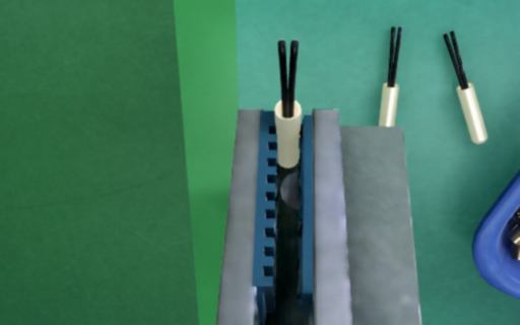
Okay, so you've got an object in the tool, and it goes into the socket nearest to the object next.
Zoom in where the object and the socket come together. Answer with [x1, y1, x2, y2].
[200, 100, 350, 250]
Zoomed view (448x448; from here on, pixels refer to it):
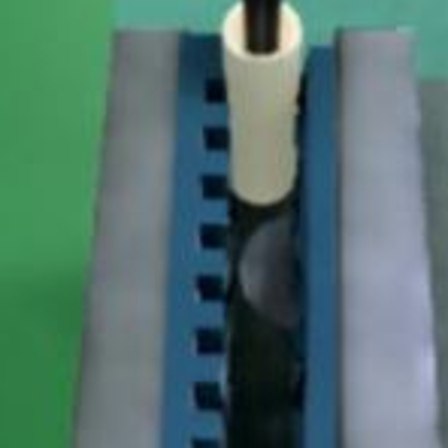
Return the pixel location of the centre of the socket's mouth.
(300, 270)
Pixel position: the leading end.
(261, 181)
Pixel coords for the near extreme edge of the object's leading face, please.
(259, 211)
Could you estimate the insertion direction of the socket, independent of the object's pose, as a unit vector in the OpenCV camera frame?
[0.03, 0.48, 0.88]
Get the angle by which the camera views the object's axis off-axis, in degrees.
29°
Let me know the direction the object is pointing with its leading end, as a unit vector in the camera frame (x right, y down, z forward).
[0.04, 0.49, 0.87]
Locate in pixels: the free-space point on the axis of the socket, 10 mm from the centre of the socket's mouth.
(304, 220)
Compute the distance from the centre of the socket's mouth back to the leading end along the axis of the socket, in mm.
12.7 mm
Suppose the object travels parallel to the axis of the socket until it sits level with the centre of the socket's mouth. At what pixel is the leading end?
(259, 248)
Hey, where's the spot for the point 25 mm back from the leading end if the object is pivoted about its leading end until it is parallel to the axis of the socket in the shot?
(265, 14)
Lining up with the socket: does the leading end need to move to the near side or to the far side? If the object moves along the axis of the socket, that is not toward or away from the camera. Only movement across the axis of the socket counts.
Near side
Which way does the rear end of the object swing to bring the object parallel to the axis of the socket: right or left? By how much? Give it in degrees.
Right, 1°
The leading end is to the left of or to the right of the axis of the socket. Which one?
Left
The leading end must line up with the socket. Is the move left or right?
Right
